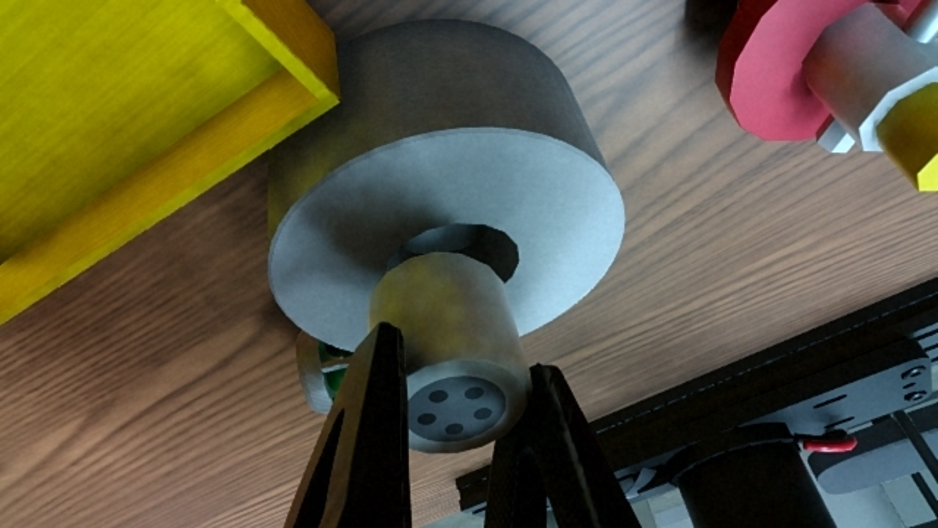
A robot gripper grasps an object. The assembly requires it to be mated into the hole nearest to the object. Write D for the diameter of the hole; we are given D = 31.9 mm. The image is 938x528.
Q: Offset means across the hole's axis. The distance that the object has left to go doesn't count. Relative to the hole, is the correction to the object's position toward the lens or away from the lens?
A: Away from the lens
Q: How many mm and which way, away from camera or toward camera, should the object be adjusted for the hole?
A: 5 mm away from the camera.
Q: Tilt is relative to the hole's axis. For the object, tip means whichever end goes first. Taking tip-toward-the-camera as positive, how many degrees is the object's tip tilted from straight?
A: -13.2 degrees
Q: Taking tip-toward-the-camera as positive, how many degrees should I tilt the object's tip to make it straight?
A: 13.2 degrees
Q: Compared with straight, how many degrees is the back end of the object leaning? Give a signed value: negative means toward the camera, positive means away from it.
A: -13.2°
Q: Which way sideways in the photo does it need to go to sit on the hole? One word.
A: right
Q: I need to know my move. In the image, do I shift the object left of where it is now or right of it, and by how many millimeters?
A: Right of it, 5 mm
